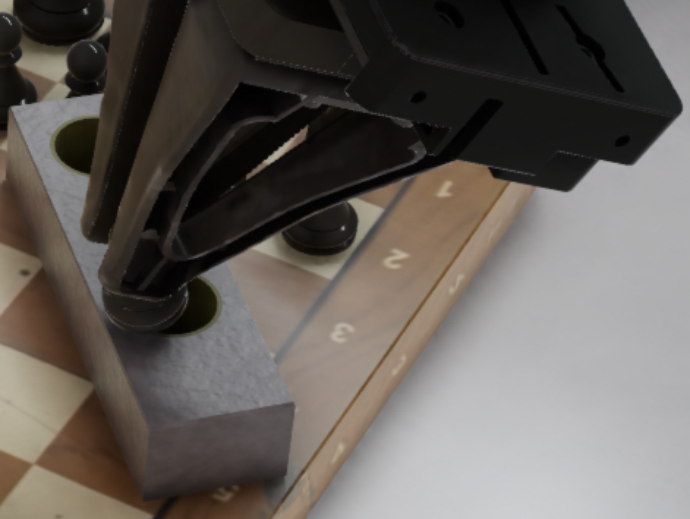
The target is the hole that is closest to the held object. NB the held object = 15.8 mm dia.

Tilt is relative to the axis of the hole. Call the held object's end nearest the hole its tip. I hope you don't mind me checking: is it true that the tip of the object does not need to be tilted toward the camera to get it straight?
No
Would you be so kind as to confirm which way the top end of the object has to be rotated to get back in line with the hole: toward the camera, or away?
Away
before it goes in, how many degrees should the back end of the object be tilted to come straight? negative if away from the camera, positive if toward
-15°
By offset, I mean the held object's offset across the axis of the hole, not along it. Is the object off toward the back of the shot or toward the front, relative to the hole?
Toward the front
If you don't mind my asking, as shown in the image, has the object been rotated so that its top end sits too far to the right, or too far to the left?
Its top end sits 10° too far to the left.
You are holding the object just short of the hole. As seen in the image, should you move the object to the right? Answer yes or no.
Yes
